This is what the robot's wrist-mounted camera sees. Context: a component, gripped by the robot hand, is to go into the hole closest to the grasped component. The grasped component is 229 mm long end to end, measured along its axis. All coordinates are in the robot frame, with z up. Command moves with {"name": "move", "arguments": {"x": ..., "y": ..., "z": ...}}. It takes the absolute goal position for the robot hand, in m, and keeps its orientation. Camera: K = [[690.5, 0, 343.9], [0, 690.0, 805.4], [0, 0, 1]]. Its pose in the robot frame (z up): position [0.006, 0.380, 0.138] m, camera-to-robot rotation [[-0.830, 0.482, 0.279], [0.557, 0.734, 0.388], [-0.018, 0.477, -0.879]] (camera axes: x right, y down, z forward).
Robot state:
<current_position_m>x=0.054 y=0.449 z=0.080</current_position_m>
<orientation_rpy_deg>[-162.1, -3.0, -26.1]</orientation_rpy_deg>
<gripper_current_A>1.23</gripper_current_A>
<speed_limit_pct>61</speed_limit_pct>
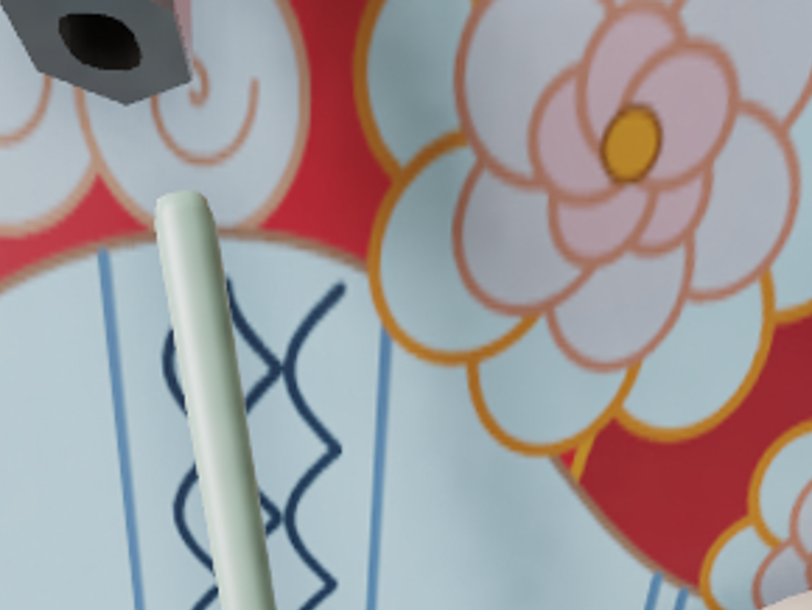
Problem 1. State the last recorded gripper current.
1.23 A

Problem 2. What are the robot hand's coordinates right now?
x=0.054 y=0.449 z=0.080

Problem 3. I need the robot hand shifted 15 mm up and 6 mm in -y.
{"name": "move", "arguments": {"x": 0.054, "y": 0.443, "z": 0.095}}

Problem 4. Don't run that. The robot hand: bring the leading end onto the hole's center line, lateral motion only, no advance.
{"name": "move", "arguments": {"x": 0.060, "y": 0.445, "z": 0.081}}
